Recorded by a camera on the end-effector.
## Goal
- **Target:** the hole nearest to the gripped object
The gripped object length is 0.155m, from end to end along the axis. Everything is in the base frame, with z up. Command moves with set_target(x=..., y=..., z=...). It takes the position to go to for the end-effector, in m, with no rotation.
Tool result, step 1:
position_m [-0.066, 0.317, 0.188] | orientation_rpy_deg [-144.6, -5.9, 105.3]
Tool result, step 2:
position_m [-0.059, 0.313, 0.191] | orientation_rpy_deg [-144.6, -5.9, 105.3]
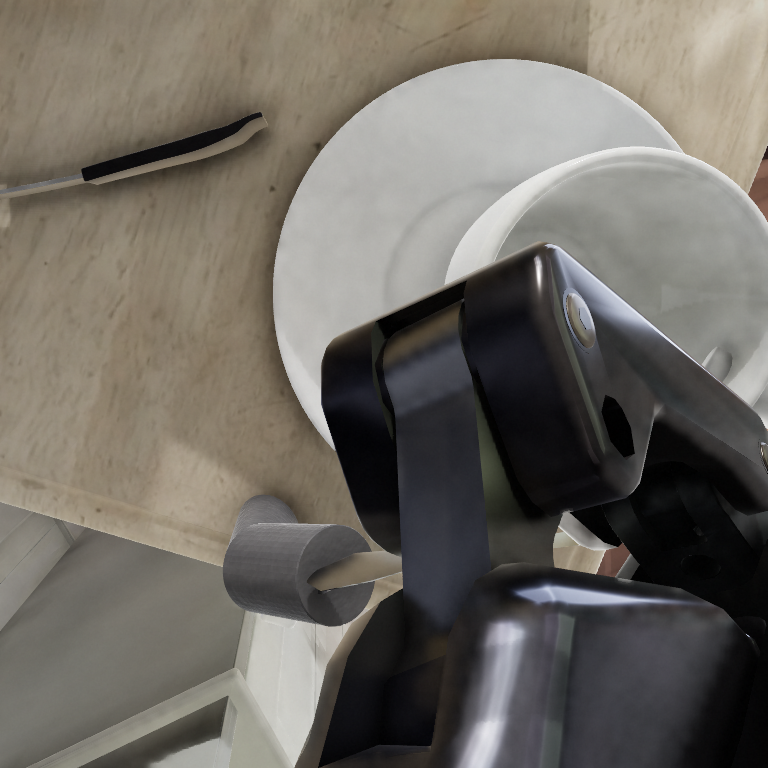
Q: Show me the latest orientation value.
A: [-144.6, -5.9, 105.3]
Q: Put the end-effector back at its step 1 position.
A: set_target(x=-0.066, y=0.317, z=0.188)
